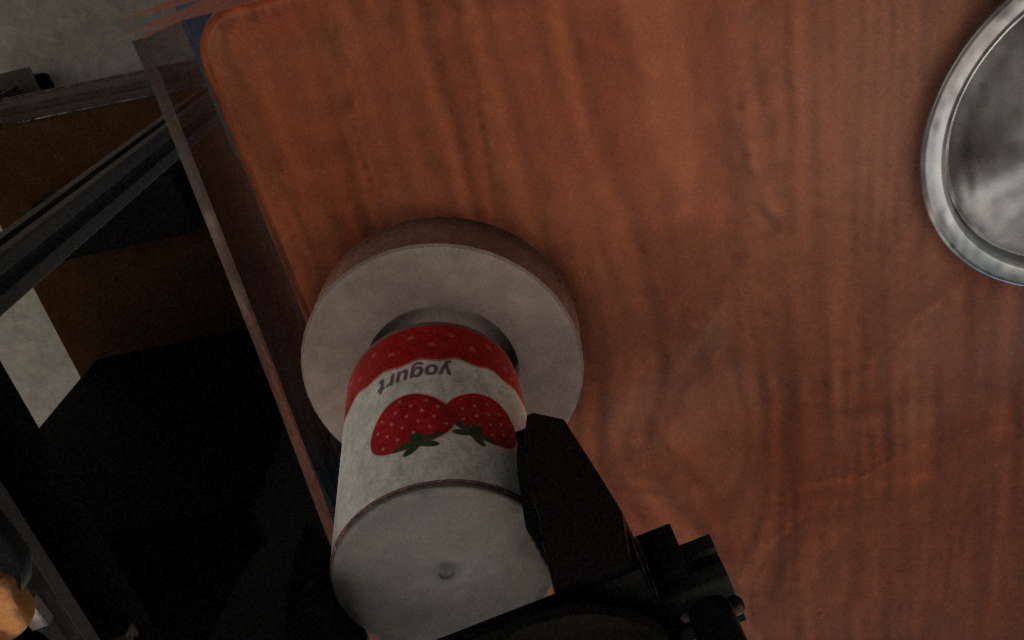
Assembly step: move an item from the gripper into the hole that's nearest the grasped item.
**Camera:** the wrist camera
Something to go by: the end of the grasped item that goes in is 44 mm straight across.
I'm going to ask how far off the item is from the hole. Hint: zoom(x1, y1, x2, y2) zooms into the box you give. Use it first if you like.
zoom(120, 60, 700, 640)
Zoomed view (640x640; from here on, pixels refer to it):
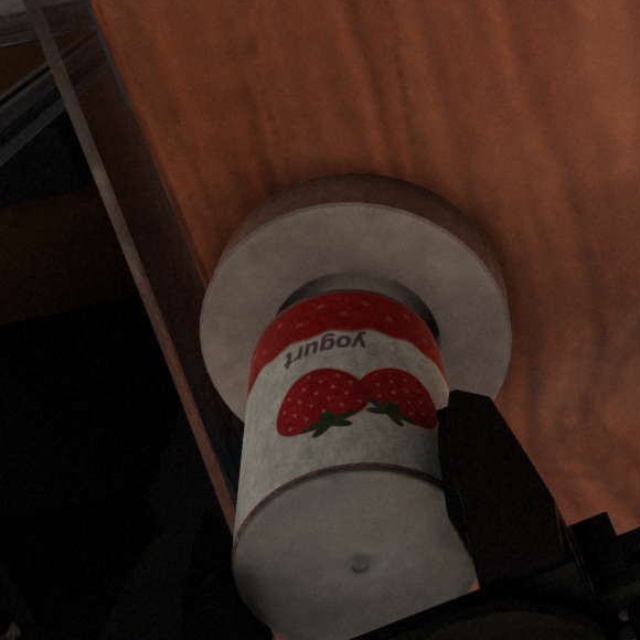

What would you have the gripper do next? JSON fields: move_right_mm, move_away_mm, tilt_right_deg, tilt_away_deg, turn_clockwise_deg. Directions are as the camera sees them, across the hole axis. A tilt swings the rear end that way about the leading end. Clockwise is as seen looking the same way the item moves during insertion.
{"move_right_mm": 1.5, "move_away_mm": 12.3, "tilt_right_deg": -7, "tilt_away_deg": -1, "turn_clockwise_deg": 0}
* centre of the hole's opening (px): (355, 346)
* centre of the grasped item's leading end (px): (346, 368)
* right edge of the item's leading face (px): (437, 373)
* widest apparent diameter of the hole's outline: 170 px
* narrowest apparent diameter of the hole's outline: 142 px
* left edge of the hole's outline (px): (270, 334)
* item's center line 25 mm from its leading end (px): (351, 437)
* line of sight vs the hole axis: 33.0 degrees
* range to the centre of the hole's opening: 24.4 cm
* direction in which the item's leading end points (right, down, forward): [-0.12, -0.51, 0.85]
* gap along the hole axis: 28.6 mm
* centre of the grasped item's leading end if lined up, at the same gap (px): (347, 411)
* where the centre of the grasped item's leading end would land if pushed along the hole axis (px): (355, 306)
